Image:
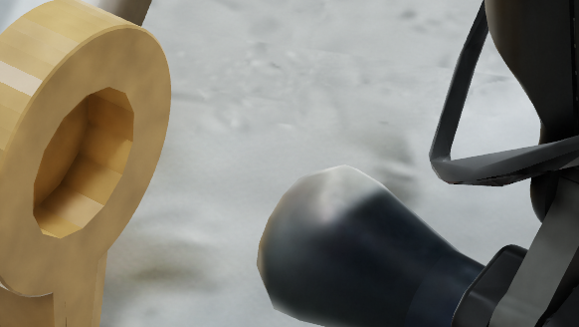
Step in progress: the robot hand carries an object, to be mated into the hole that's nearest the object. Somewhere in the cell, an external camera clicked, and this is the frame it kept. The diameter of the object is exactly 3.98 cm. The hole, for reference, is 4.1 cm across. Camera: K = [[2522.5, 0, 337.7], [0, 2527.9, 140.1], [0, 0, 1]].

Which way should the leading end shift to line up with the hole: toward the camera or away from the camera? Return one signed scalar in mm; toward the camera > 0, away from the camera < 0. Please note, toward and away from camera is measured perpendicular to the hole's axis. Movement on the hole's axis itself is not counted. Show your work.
Leading end at (292, 226), hole at (84, 163)
Gap along the axis ≈ 55.3 mm
Pushed straight in, it lands at (112, 140)
Its miss has a component of 15.7 px away from the camera
Scale that way ≈ 1.95 px/mm
Offset = 15.7 / 1.95 = 8.1 mm
Answer: 8.1
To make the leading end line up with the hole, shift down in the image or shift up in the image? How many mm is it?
8.1 mm down
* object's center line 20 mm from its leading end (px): (359, 261)
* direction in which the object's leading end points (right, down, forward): [-0.82, -0.42, 0.40]
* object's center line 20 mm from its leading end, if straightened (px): (360, 258)
